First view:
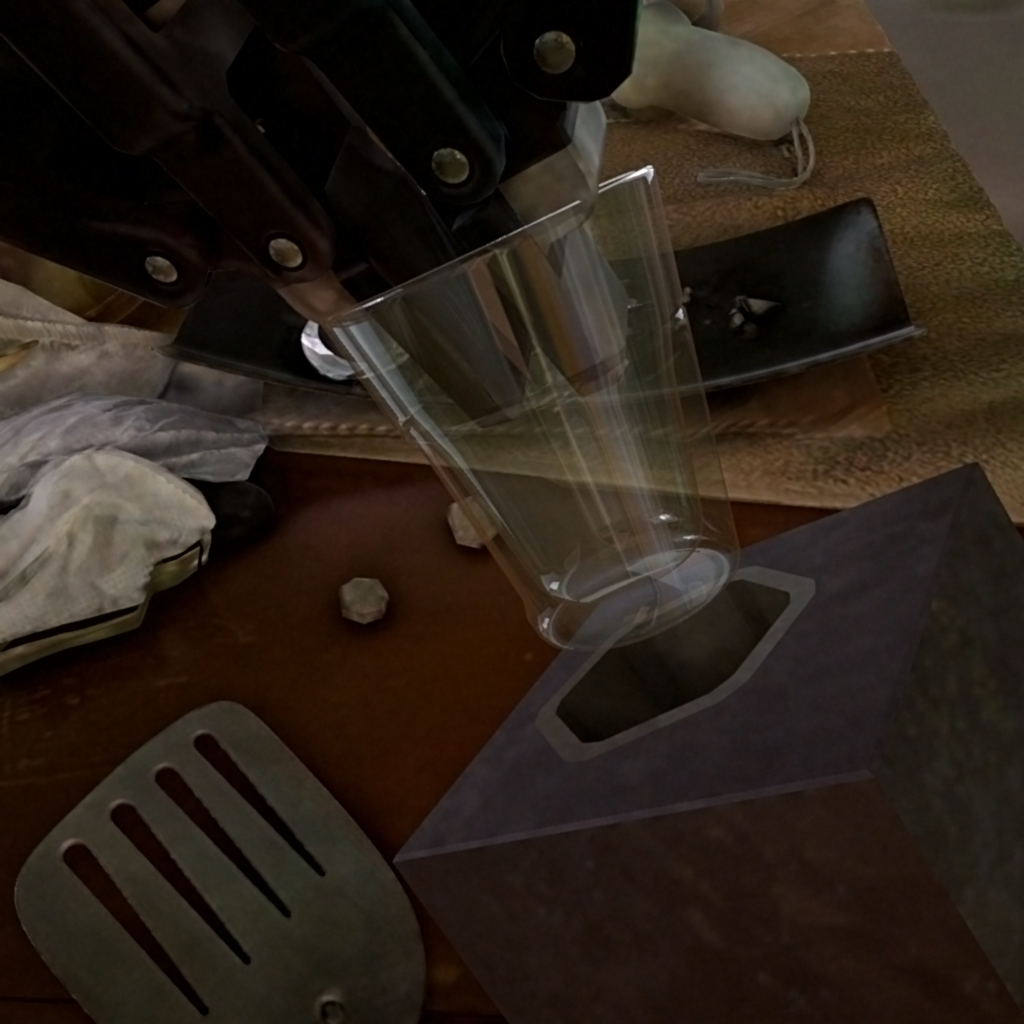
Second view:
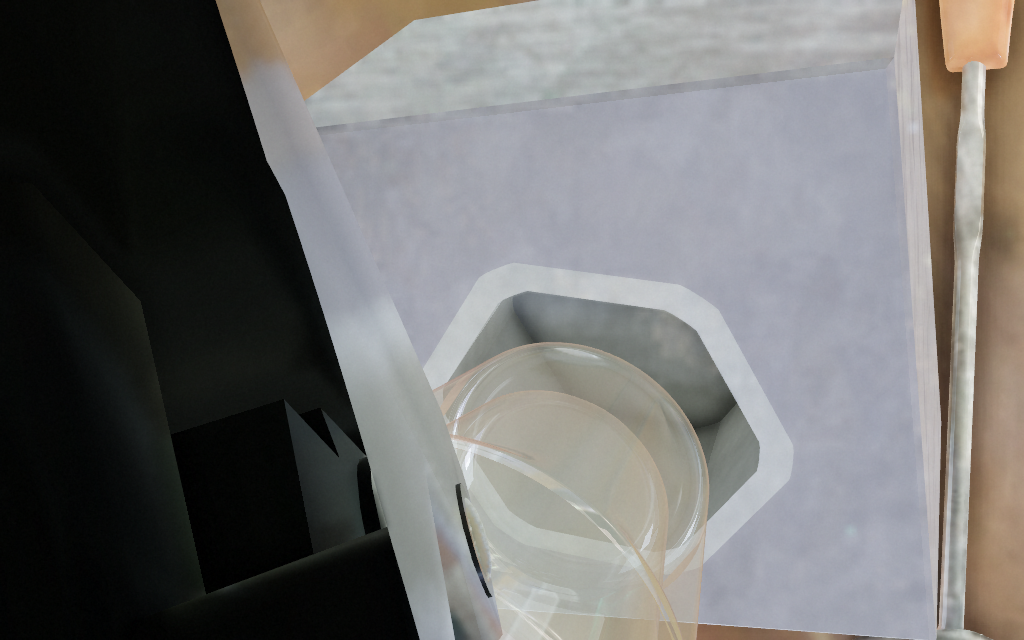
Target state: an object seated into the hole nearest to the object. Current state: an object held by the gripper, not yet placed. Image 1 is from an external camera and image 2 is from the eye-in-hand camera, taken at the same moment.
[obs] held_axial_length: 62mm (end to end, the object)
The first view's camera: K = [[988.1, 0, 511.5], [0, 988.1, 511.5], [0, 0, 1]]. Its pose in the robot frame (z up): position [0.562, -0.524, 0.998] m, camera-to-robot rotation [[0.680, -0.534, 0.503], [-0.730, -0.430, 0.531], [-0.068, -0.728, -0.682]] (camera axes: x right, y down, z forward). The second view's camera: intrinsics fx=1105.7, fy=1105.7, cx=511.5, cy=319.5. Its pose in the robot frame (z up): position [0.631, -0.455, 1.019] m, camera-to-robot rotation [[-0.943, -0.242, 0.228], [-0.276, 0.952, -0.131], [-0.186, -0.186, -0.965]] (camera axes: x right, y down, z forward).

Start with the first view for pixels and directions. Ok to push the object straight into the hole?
Not yet. Swing the object's rear end 8 degrees to the left and 7 degrees away from the viewer, pivoting on its leading end. Shift the object 2 mm to the left and 3 mm away from the viewer. Then guide it straight in.
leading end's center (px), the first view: (639, 595)
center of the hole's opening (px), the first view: (667, 655)
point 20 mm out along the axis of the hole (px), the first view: (605, 559)
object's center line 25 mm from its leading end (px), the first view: (580, 462)
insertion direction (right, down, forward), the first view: [0.54, 0.83, 0.14]
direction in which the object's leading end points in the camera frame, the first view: [0.41, 0.87, 0.27]
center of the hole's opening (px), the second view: (594, 428)
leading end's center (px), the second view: (574, 466)
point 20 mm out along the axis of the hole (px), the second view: (552, 520)
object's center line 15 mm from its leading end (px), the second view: (536, 523)
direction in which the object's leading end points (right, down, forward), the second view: [0.35, -0.34, 0.88]
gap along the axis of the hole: 12 mm
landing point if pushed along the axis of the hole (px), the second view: (599, 411)
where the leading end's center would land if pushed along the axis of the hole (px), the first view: (678, 655)
